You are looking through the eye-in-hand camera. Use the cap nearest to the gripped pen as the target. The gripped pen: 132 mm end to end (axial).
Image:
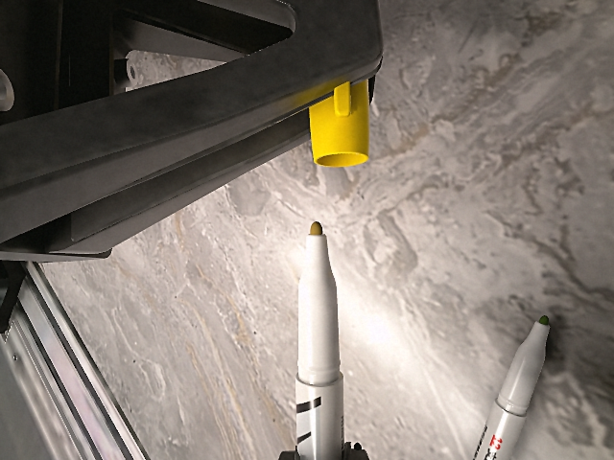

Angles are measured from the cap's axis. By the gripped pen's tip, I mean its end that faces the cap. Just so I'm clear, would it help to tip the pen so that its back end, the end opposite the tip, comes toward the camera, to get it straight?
Yes
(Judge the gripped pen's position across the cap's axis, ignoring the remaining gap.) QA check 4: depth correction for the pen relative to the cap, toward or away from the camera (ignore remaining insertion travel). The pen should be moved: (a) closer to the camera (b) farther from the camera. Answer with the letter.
a
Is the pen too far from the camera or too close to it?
Too far from the camera, by 2.8 mm.
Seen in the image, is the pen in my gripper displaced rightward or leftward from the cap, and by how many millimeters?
Leftward, 5.5 mm
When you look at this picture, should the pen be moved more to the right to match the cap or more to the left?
right
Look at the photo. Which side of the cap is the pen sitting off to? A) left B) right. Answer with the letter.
A
